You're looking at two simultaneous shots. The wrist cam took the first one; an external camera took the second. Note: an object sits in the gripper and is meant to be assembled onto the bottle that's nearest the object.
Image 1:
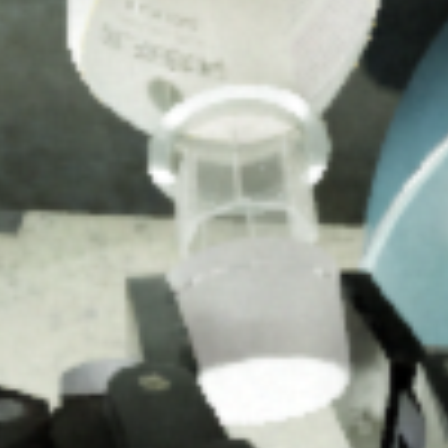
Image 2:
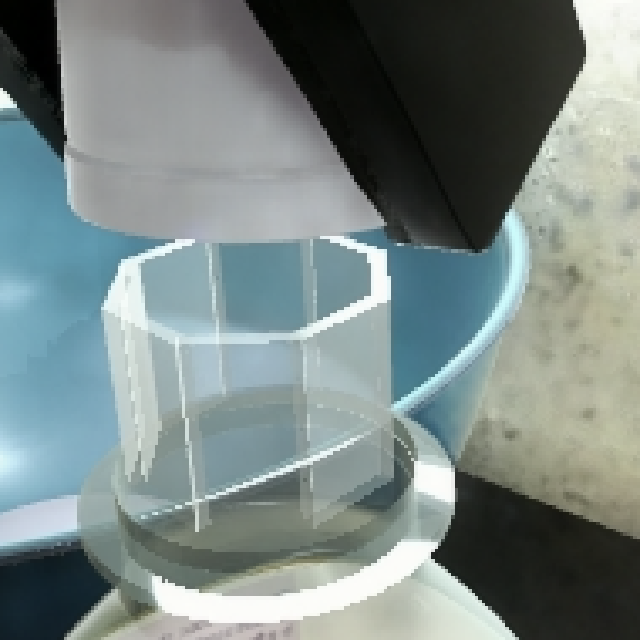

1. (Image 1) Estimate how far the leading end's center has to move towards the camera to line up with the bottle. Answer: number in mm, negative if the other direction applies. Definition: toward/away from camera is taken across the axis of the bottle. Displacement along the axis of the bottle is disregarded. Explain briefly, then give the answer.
Image 1: leading end at (250, 282), bottle at (248, 243)
Image 2: leading end at (258, 194), bottle at (249, 278)
Let g be the gap along the axis, d the offset away from image 1's camera, and s the offset to the right in image 1
s ≈ -0.2 mm
In image 1 it looks 6.4 mm out along the axis: 0.8 g + 0.6 d = 6.4
In image 2 it looks 1.2 mm across the axis (right is positive): 0.53 d - 0.85 s = 1.2
Solving: g = 6.5 mm, d = 1.9 mm
So: 1.9

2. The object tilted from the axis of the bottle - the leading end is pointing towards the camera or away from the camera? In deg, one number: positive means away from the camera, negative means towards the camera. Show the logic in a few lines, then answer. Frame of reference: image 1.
Leading end at (250, 282)
10 mm back along its center line: (256, 336)
If it were straight, that would be at (254, 333)
The difference has a component of 3.6 px away from the camera
At about 3.29 px/mm, that's 3.6 / 3.29 = 1.1 mm
Its rear end leans asin(1.1 / 10) = 6° that way, so its leading end points towards the camera
So: -6
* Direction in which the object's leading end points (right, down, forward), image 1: [0.00, -0.82, 0.58]
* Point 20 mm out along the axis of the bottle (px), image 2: (230, 28)
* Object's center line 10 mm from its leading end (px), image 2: (253, 66)
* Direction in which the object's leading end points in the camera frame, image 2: [0.01, 0.94, 0.34]
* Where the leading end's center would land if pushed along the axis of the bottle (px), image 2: (264, 269)
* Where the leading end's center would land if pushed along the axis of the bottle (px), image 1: (247, 250)
